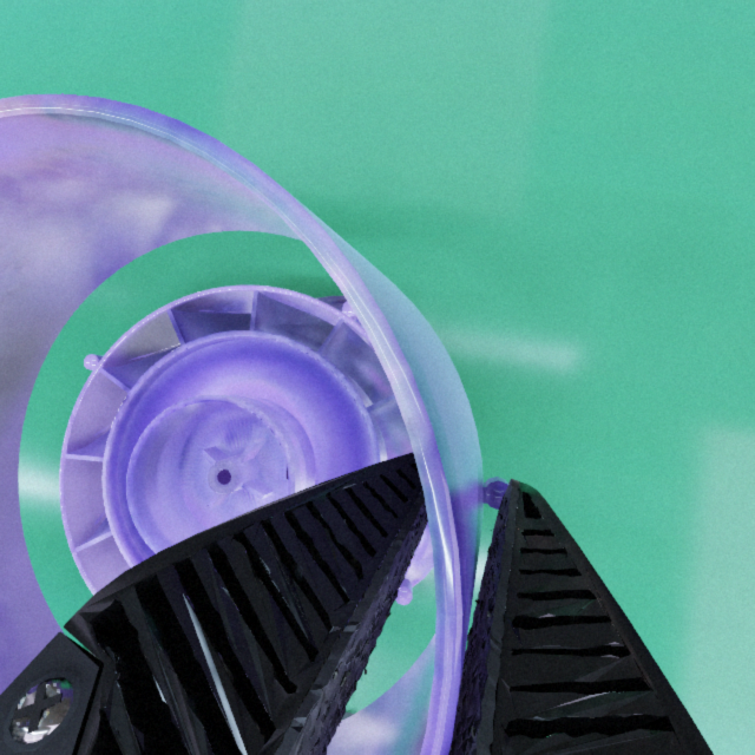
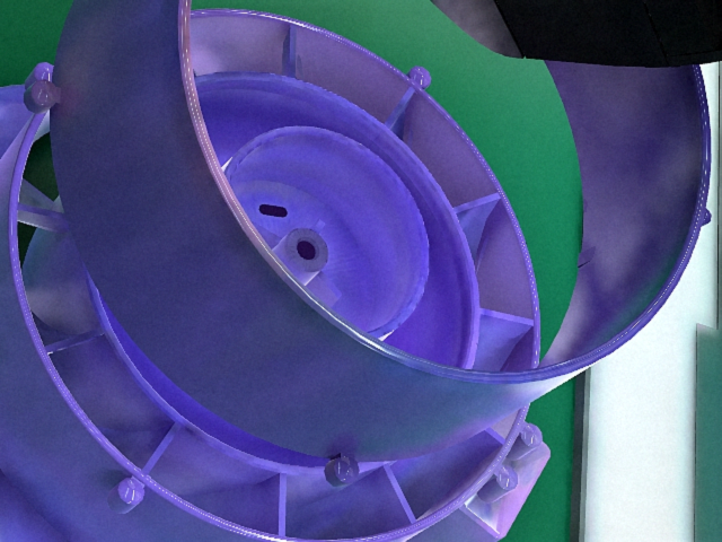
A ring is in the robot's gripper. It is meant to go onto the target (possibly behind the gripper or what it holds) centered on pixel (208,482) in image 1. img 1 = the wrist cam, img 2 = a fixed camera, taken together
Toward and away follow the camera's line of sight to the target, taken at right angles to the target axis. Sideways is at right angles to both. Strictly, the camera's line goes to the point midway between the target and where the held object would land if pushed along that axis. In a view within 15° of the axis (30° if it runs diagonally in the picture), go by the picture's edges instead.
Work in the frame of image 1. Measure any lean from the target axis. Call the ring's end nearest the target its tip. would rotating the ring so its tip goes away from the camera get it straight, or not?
yes

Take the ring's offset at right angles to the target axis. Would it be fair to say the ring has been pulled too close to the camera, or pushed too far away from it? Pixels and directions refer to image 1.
pulled

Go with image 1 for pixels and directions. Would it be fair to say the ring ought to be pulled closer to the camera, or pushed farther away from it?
pushed
